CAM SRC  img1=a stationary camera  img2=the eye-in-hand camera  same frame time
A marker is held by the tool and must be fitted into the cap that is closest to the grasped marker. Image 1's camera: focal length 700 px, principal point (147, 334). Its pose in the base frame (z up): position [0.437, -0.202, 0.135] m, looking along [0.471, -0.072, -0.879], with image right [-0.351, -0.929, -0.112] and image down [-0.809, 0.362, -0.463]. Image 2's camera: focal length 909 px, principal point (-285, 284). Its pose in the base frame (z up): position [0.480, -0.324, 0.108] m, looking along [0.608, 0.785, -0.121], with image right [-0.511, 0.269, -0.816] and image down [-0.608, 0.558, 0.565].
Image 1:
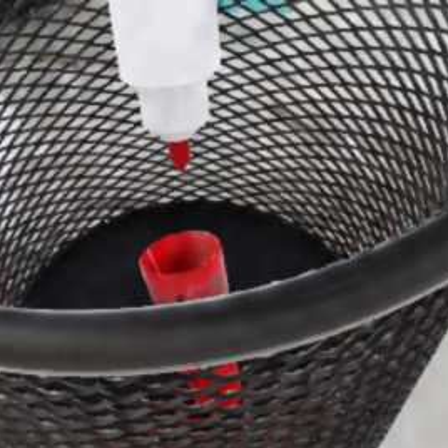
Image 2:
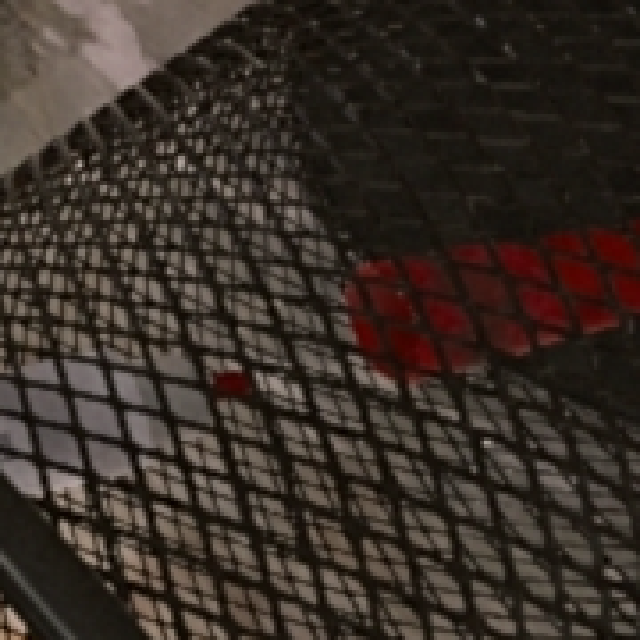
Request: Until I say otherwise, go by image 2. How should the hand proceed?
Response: Tilt the marker's back end 7 degrees further from the camera, pivoting on its leading end. Shift the marker 3 mm toward the top of the picture and 4 mm further from the camera. Then slide it straight in.
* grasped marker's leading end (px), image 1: (181, 170)
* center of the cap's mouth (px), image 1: (179, 252)
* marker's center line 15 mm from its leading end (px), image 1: (170, 69)
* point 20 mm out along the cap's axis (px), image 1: (149, 141)
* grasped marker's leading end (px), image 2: (256, 378)
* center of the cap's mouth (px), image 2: (380, 325)
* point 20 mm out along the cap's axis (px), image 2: (195, 366)
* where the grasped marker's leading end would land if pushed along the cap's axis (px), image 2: (410, 345)
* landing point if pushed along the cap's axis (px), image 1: (203, 258)
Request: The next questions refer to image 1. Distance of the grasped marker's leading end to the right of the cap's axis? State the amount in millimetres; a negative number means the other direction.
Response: 4
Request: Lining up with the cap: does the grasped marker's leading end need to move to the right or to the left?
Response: left
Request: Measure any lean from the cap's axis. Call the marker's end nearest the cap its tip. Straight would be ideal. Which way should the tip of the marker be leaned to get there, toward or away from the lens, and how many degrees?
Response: Toward the lens, 2°
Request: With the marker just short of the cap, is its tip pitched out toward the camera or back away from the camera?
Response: Back away from the camera
